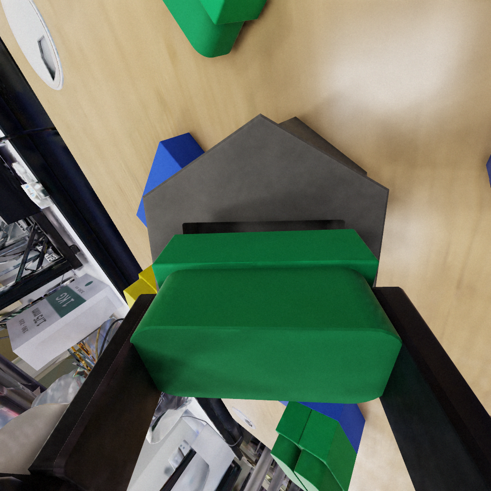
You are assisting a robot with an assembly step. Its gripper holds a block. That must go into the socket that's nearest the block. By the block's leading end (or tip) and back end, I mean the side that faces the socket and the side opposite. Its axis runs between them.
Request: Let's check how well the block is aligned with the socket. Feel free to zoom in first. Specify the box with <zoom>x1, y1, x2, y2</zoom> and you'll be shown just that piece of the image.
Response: <zoom>90, 200, 360, 470</zoom>
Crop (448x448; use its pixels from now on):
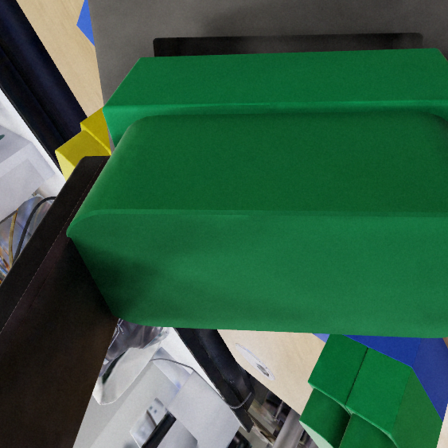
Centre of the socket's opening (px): (285, 100)
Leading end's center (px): (285, 113)
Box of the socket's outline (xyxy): [152, 32, 423, 160]
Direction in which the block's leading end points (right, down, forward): [0.07, -0.50, 0.86]
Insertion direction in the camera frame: [0.06, -0.27, 0.96]
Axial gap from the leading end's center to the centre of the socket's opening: 9.6 mm
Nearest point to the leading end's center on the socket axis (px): (285, 114)
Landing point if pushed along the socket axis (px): (285, 99)
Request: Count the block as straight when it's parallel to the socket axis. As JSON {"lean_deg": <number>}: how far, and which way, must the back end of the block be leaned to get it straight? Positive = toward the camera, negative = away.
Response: {"lean_deg": 14}
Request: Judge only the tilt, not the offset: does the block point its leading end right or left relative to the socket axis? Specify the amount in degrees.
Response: Right, 1°
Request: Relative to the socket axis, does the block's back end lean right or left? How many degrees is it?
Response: Left, 1°
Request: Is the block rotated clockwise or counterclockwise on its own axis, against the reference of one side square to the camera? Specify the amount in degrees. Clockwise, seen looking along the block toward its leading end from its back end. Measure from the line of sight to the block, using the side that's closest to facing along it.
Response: Counterclockwise, 3°
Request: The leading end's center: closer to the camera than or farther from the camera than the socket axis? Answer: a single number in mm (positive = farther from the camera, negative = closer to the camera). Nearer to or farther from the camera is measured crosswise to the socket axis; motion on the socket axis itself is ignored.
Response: -0.4
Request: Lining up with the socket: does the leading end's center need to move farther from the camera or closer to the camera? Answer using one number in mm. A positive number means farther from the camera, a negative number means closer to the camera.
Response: 0.4
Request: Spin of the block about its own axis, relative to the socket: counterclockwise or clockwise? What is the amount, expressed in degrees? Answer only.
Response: Counterclockwise, 1°
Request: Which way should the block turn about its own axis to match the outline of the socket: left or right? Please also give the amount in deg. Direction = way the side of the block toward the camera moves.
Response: Right, 1°
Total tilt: 14°
